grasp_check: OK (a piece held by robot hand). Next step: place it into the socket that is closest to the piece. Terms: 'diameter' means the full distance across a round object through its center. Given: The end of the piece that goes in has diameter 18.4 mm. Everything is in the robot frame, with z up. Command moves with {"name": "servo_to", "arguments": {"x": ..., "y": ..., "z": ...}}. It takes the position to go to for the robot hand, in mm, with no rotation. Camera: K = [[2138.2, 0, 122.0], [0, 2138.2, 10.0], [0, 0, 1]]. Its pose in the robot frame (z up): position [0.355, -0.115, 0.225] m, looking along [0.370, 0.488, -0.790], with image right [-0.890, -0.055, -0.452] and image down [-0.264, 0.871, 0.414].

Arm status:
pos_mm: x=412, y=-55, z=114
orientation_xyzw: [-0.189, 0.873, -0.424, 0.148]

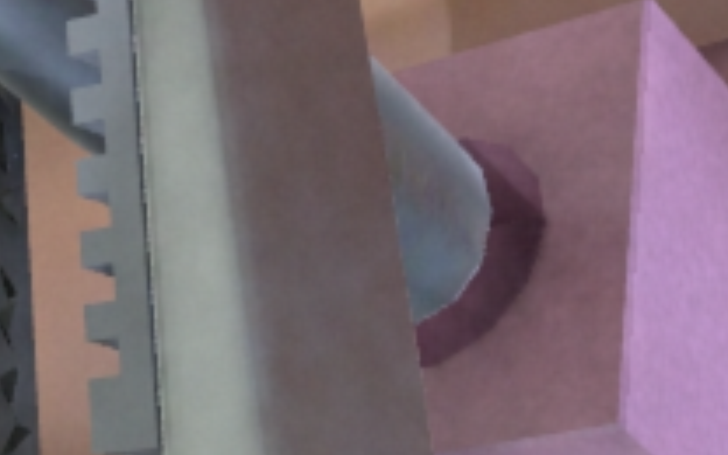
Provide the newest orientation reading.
[-0.189, 0.873, -0.424, 0.148]
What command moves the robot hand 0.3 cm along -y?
{"name": "servo_to", "arguments": {"x": 412, "y": -58, "z": 114}}
